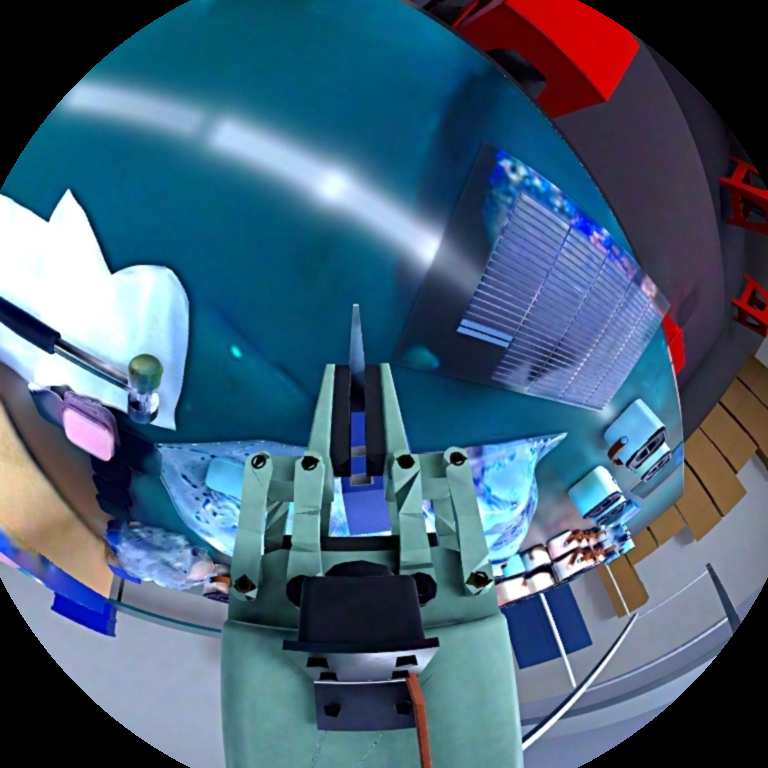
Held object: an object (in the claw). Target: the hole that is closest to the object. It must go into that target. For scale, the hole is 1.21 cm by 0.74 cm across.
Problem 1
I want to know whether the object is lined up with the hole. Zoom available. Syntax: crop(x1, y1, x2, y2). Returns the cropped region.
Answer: crop(290, 360, 430, 500)
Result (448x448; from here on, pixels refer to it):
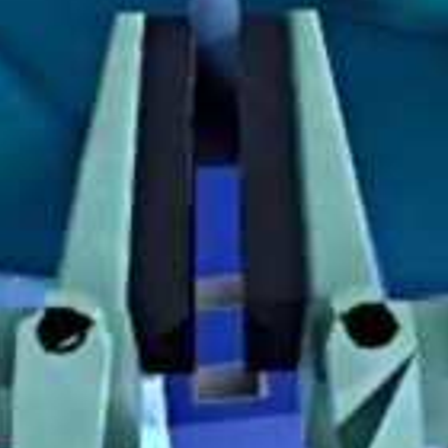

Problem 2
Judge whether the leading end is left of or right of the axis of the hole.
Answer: Right

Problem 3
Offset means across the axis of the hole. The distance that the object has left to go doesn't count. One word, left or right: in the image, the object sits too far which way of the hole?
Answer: right

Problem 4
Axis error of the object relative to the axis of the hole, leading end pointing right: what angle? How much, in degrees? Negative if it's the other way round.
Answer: -1
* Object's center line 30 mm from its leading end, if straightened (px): [212, 15]

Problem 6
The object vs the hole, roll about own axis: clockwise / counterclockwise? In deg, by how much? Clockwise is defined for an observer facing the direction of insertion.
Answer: Clockwise, 5°
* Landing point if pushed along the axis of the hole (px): [225, 286]
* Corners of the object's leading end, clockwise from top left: [195, 153], [241, 152], [242, 167], [195, 168]

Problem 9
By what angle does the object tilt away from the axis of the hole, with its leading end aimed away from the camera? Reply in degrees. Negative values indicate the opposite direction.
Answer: 0

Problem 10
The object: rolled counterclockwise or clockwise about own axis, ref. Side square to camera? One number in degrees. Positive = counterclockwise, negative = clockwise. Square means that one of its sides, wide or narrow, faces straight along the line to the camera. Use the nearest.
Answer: -1
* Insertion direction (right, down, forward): [-0.02, 0.79, 0.61]
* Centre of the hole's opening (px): [217, 293]
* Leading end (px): [218, 160]
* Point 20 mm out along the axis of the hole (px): [212, 223]

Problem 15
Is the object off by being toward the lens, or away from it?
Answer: Away from the lens, 1.7 mm.

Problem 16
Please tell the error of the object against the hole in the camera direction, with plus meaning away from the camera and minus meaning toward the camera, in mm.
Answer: +1.7 mm
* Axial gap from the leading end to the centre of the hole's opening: 34.0 mm
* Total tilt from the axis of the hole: 1°
